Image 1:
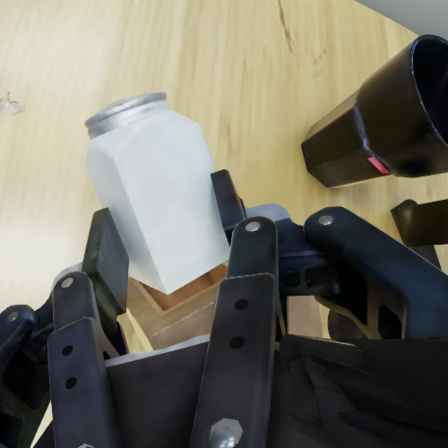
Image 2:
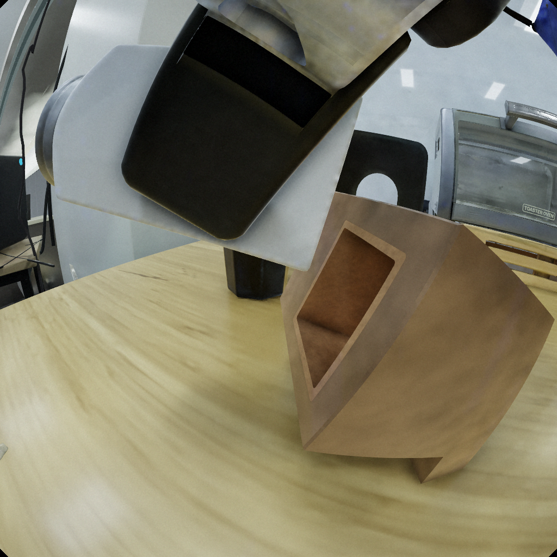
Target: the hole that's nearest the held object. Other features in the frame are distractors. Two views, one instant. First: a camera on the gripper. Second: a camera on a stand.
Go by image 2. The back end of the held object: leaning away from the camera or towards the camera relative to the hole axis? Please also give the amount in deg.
away, 2.9°

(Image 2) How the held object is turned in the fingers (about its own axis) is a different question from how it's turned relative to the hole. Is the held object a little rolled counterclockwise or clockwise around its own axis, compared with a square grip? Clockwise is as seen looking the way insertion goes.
counterclockwise

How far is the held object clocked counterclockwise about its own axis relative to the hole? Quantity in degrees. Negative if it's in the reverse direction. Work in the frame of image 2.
+9.2

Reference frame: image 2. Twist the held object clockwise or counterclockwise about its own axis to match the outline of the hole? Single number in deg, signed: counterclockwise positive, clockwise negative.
-9.2

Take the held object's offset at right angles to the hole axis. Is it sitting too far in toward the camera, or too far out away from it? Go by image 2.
Too far in toward the camera

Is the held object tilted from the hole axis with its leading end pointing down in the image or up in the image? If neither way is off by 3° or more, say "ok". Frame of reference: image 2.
up

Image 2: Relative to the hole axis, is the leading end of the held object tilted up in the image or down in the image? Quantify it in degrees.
up, 6.2°
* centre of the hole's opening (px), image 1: (183, 277)
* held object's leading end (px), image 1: (184, 265)
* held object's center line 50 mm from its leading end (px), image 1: (139, 145)
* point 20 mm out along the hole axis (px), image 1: (169, 240)
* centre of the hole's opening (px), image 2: (333, 297)
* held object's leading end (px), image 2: (317, 189)
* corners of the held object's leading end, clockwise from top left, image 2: (365, 95), (308, 273), (286, 251), (321, 145)
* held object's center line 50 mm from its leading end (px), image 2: (119, 137)
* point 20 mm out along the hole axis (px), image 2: (266, 269)
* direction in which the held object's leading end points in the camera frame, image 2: [0.95, 0.29, 0.14]
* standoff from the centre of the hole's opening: 18 mm
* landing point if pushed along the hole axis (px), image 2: (381, 224)
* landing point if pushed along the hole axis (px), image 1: (197, 301)

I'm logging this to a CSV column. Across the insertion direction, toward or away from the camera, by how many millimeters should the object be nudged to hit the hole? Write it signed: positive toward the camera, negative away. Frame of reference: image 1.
-24
